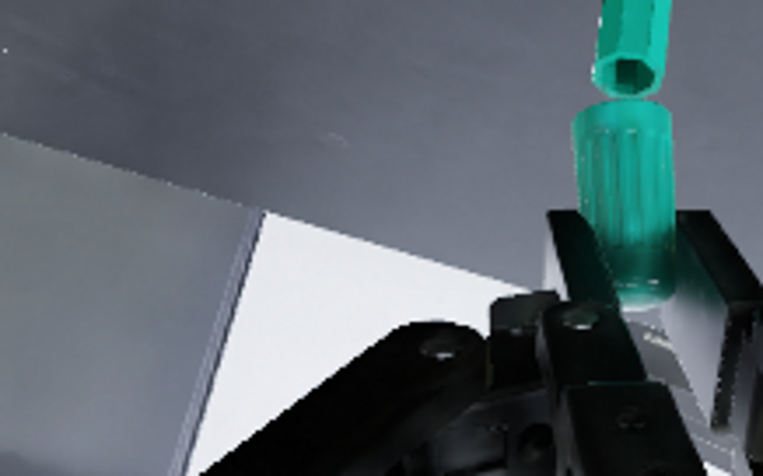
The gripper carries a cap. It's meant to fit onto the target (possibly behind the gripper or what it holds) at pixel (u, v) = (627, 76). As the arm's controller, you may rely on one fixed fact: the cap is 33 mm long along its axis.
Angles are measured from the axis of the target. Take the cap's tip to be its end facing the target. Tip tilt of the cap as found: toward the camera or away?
As found, the tip is tilted 12° toward the camera.
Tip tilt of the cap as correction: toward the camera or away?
As correction, the tip should be tilted 12° away from the camera.
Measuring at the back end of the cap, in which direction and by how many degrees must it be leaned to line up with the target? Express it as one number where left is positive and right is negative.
+9°
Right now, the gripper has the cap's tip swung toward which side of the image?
Left
